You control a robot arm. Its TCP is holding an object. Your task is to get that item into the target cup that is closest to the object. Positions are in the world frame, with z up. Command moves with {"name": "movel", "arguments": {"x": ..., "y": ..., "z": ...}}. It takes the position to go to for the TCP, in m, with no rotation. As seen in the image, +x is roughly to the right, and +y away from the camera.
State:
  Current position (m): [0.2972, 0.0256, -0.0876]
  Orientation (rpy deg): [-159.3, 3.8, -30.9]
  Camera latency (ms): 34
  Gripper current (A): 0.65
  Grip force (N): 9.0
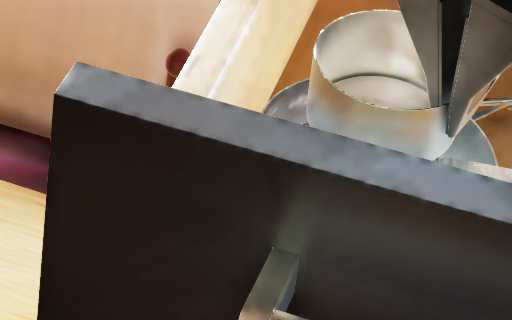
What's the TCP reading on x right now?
0.2972 m

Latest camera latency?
34 ms

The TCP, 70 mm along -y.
{"name": "movel", "arguments": {"x": 0.2972, "y": -0.0444, "z": -0.0876}}

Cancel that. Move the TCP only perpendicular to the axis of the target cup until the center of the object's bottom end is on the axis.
{"name": "movel", "arguments": {"x": 0.2975, "y": 0.0180, "z": -0.0876}}
